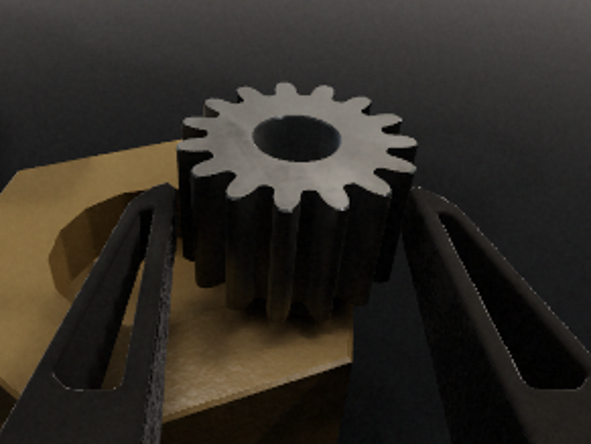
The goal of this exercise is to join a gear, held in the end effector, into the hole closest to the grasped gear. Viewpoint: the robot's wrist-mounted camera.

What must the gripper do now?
Shift the gear 27.1 mm to the left and 6.2 mm further from the camera. Then guide it straight in.

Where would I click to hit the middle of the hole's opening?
[156, 248]

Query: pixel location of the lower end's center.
[287, 246]

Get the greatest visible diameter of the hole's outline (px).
212

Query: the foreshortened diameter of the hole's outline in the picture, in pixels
136

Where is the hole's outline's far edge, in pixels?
[161, 187]

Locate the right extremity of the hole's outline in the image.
[260, 245]

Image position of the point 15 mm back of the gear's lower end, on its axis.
[292, 185]

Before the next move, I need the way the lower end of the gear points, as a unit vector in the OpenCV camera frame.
[-0.02, 0.75, 0.66]

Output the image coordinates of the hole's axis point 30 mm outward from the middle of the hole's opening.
[141, 122]

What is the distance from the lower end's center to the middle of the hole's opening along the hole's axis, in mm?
4.7

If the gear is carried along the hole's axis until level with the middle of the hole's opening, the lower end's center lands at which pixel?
[286, 263]

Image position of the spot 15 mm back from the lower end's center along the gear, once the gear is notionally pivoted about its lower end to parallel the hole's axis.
[291, 184]
